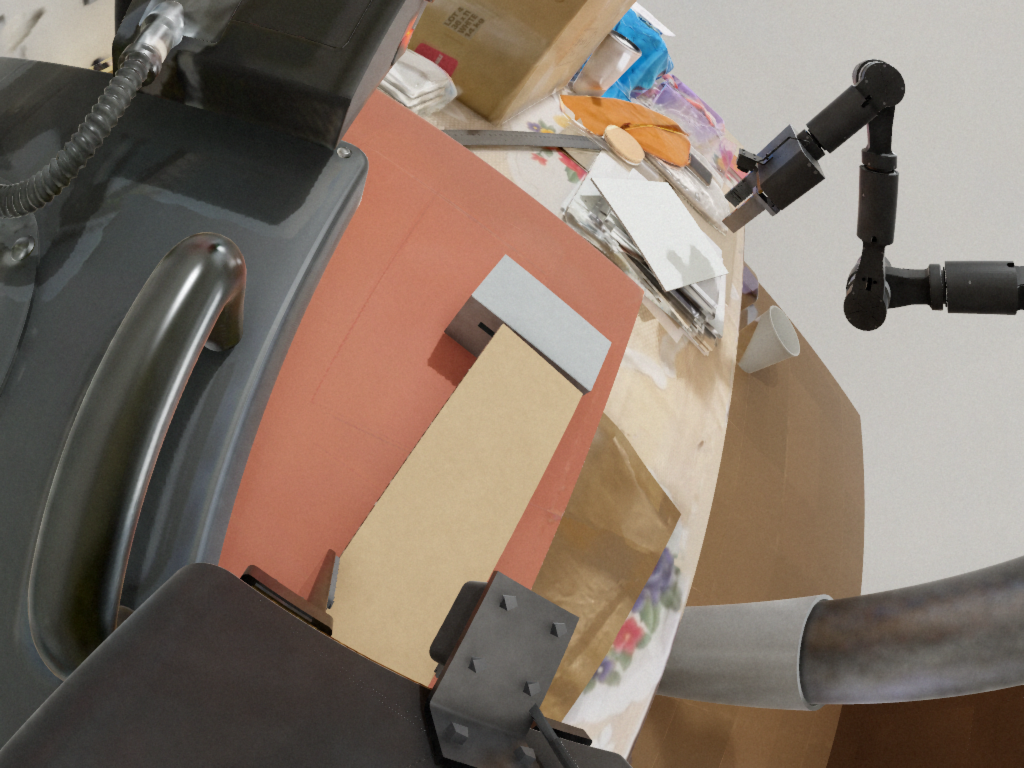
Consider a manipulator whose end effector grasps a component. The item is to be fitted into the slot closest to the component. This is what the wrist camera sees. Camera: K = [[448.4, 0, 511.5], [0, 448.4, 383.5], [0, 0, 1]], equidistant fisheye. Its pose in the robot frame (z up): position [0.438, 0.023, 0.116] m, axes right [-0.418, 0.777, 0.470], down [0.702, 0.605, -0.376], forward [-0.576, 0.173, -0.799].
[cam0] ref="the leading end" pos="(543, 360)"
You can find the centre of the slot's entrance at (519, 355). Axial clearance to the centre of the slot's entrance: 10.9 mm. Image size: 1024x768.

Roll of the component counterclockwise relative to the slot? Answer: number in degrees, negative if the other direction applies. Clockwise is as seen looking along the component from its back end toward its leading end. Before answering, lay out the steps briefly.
Across its leading end, its midline runs from (502, 324) to (581, 394)
Matched to the slot, that would run from (500, 325) to (583, 393)
So it's rolled about 3° clockwise
So: -3

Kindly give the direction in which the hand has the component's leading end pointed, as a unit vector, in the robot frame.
[-1.00, 0.01, 0.02]

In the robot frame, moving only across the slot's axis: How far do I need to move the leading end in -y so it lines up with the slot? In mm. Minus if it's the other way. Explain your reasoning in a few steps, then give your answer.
Move right ≈ -13.1 mm, along [0.00, 0.98, 0.22]
Move away from the camera ≈ 20.8 mm, along [0.00, 0.22, -0.98]
y: -13.1 × 0.98 + 20.8 × 0.22 = -8.3 mm
So: 8.3

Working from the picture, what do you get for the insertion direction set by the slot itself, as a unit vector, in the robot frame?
[-1.00, 0.00, 0.00]

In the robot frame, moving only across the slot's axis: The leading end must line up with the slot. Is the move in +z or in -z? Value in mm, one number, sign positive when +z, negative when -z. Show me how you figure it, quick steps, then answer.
Move right ≈ -13.1 mm, along [0.00, 0.98, 0.22]
Move away from the camera ≈ 20.8 mm, along [0.00, 0.22, -0.98]
z: -13.1 × 0.22 + 20.8 × -0.98 = -23.3 mm
So: -23.3

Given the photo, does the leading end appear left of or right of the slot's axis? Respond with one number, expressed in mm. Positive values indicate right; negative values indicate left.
13.1

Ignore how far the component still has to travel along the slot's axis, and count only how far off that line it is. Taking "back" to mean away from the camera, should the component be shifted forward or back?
back

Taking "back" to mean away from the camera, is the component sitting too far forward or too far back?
too far forward

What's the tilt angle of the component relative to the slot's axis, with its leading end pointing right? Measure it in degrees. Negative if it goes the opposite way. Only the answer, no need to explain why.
1
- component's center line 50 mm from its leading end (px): (503, 427)
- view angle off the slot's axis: 51°
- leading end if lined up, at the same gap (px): (512, 368)
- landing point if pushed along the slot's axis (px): (550, 347)
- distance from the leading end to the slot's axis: 24.6 mm
